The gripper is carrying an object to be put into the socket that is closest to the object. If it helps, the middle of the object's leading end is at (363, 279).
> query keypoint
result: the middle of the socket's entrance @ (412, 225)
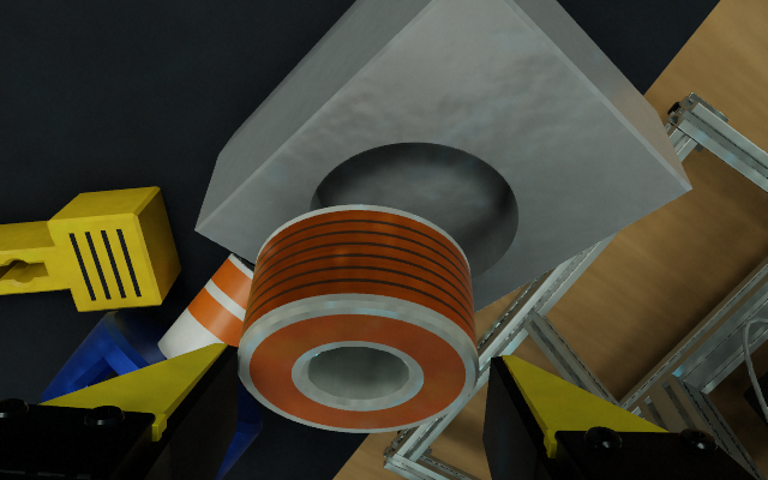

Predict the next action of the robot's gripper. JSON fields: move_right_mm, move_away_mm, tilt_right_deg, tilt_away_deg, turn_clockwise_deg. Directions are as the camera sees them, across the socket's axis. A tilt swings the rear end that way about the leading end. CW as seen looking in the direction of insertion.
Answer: {"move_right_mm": 10.5, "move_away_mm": 2.6, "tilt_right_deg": 0, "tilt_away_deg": -1, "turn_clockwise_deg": 0}
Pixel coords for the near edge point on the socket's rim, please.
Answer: (418, 142)
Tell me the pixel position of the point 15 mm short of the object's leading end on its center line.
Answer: (359, 339)
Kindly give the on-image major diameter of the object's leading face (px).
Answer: 214
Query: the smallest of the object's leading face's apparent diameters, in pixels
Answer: 138
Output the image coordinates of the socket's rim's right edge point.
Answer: (517, 228)
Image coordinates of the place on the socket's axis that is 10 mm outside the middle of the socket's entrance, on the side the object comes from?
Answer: (413, 258)
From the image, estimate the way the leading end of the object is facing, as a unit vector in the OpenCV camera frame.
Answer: [0.02, -0.73, 0.69]
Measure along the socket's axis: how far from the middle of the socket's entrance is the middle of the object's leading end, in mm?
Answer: 18.6 mm
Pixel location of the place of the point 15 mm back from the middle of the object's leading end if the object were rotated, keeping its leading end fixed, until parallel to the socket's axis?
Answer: (359, 339)
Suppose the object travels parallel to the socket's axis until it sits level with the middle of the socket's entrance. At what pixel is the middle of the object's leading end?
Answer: (367, 216)
